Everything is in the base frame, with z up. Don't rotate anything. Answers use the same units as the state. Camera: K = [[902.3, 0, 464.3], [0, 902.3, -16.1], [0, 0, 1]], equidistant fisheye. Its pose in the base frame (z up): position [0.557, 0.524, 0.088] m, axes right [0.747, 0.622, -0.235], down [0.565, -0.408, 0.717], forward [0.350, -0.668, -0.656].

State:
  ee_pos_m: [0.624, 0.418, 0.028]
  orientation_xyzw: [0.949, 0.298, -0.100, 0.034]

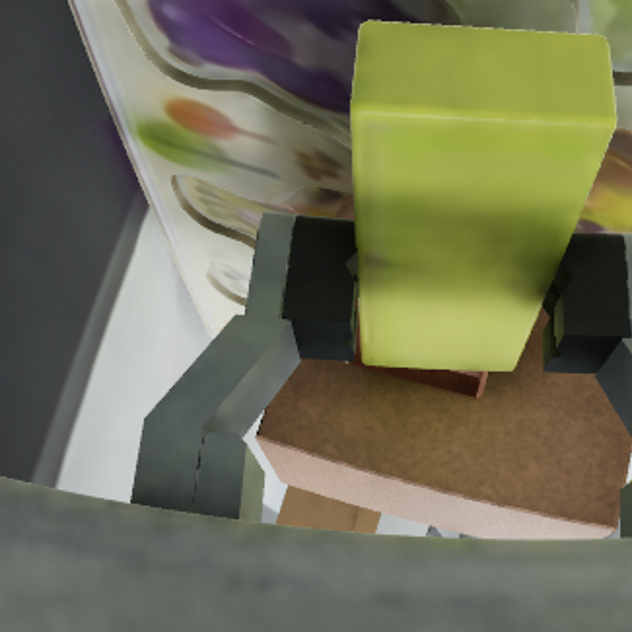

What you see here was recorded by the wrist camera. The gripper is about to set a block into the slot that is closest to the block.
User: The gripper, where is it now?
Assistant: [0.624, 0.418, 0.028]

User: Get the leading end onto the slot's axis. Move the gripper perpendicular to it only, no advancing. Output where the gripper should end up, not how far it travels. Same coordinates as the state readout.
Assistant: [0.621, 0.416, 0.030]
